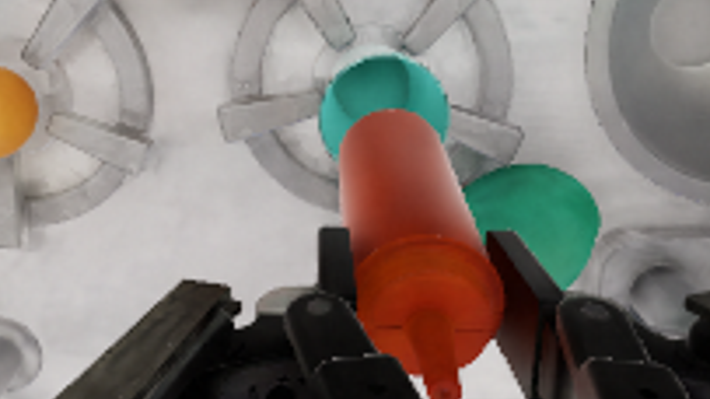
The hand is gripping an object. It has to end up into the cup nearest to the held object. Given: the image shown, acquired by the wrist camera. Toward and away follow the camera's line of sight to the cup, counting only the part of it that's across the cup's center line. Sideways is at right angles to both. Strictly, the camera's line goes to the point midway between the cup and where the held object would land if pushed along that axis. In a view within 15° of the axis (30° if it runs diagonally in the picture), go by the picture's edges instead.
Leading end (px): [390, 157]
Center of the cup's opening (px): [384, 119]
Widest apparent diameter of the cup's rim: 126 px
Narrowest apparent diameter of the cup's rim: 120 px
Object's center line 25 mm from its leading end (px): [397, 189]
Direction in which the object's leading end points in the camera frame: [0.03, -0.34, 0.94]
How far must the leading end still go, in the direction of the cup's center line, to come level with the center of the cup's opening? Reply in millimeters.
Can't tell exactly when looking along the axis: about 23 to 49 mm. A look from the side would settle it.
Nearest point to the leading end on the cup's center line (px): [391, 138]
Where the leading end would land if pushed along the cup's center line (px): [383, 136]
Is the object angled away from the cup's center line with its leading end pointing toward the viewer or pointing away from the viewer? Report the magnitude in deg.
5° toward
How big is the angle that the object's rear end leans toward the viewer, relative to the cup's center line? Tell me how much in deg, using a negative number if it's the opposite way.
-5
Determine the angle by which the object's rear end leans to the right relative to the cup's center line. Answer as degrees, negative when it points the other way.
-2
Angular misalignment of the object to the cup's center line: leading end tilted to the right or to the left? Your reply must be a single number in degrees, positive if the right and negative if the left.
+2
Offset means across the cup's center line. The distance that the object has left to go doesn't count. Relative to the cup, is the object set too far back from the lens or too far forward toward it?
Too far back from the lens, 6 mm.
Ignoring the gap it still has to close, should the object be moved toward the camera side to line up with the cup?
Yes
